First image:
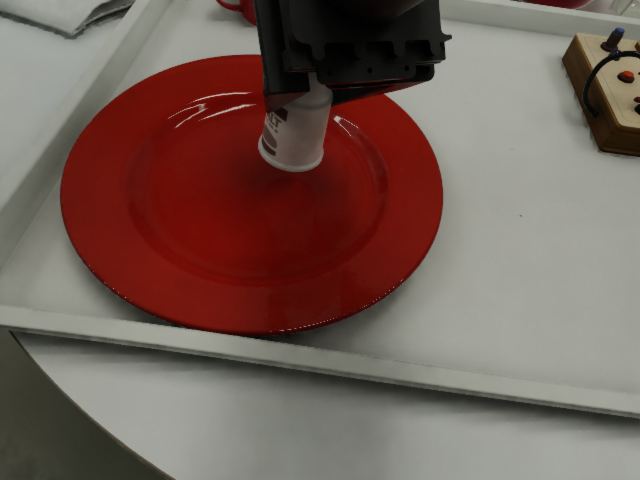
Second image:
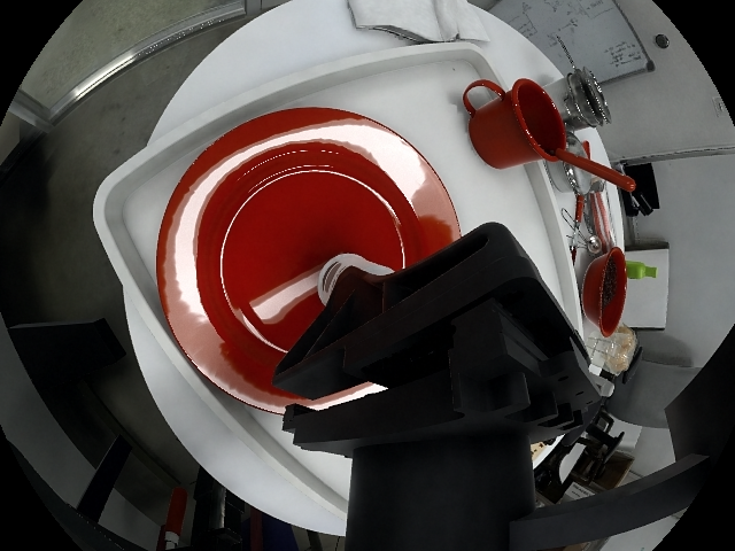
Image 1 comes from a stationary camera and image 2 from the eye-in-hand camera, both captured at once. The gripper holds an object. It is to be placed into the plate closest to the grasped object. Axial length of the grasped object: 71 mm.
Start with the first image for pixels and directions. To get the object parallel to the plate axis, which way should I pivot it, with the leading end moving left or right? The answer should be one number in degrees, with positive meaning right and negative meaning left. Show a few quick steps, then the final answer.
Leading end at (290, 149)
30 mm back along its center line: (297, 113)
If it were straight, that would be at (292, 114)
The difference has a component of 5.3 px right
At about 1.55 px/mm, that's 5.3 / 1.55 = 3.4 mm
Its tail end leans asin(3.4 / 30) = 7° that way, so its leading end points left
Answer: 7

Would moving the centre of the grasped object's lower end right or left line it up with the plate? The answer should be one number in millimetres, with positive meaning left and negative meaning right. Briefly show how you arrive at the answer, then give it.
Leading end at (290, 149), plate at (264, 169)
Gap along the axis ≈ 8.8 mm
Pushed straight in, it lands at (290, 159)
Its miss has a component of 25.9 px right
Scale that way ≈ 1.43 px/mm
Offset = 25.9 / 1.43 = 18.1 mm
Answer: 18.1

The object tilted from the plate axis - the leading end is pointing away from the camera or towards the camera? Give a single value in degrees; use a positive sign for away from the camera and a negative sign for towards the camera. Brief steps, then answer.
If it were straight, the object would be seen about 48° from end-on
It's seen about 50° from end-on
Its tail end leans 50 - 48 = 2° away from the camera, so its leading end points towards the camera
Answer: -2

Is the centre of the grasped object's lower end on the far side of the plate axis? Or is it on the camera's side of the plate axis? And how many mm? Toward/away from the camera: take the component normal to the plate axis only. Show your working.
Leading end at (290, 149), plate at (264, 169)
Gap along the axis ≈ 8.8 mm
Pushed straight in, it lands at (290, 159)
Its miss has a component of 11.1 px away from the camera
Scale that way ≈ 1.0 px/mm
Offset = 11.1 / 1.0 = 11.1 mm
Answer: far side, 11.1 mm
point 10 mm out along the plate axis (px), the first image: (264, 158)
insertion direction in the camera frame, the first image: [-0.09, 0.60, 0.80]
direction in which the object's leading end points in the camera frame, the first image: [-0.20, 0.62, 0.76]
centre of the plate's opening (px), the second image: (318, 274)
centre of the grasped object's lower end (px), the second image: (347, 284)
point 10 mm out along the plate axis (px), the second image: (320, 275)
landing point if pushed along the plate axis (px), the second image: (344, 282)

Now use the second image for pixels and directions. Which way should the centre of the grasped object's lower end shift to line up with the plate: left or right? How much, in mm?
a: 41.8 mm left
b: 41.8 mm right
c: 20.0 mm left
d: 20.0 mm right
c

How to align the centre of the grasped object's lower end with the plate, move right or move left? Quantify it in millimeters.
left, 20.0 mm
